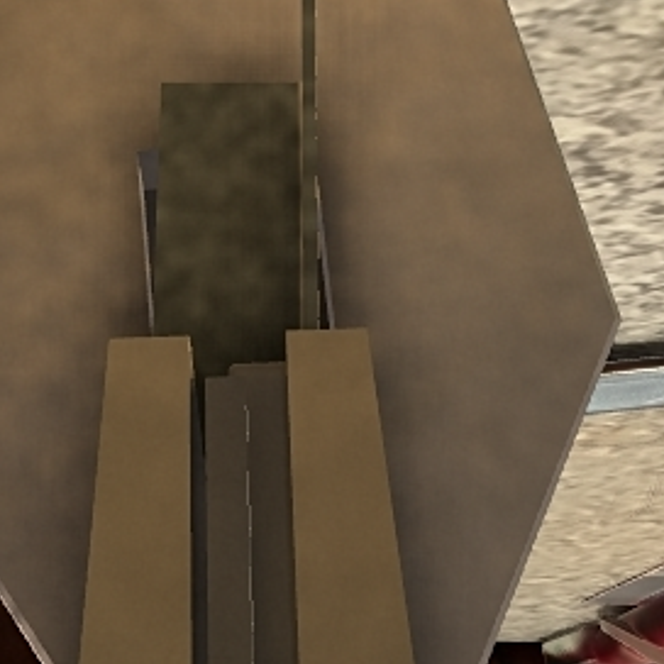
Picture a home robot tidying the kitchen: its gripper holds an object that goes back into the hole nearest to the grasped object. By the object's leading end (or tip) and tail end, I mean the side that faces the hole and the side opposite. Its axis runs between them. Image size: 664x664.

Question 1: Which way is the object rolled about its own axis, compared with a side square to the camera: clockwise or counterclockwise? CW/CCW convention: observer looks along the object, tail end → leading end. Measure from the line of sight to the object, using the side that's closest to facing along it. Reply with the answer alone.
clockwise
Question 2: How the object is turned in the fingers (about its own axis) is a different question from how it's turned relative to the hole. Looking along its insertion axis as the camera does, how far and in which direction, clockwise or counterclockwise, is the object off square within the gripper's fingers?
It's 2° clockwise off square in the fingers.
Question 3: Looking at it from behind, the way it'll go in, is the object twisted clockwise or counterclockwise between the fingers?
clockwise
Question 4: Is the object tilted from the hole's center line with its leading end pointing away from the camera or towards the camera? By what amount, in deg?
8° towards
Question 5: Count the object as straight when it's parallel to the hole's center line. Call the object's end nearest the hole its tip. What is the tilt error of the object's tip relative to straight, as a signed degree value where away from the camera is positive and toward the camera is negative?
-8°
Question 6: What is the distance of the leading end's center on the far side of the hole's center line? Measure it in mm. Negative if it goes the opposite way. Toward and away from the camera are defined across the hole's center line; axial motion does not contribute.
2.2
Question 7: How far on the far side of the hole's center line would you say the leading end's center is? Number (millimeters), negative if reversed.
2.2
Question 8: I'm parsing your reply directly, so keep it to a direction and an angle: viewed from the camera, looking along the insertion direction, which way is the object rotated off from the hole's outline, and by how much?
clockwise 6°
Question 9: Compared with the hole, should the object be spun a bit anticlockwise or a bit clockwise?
anticlockwise
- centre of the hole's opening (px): (244, 350)
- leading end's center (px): (236, 275)
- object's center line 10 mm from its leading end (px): (230, 194)
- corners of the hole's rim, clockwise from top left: (136, 151), (312, 135), (363, 569), (170, 586)
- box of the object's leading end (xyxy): [148, 88, 320, 485]
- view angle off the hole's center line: 16°
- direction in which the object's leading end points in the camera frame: [0.07, 0.60, 0.80]
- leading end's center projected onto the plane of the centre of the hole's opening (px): (239, 314)
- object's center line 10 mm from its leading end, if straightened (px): (232, 218)
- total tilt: 8°
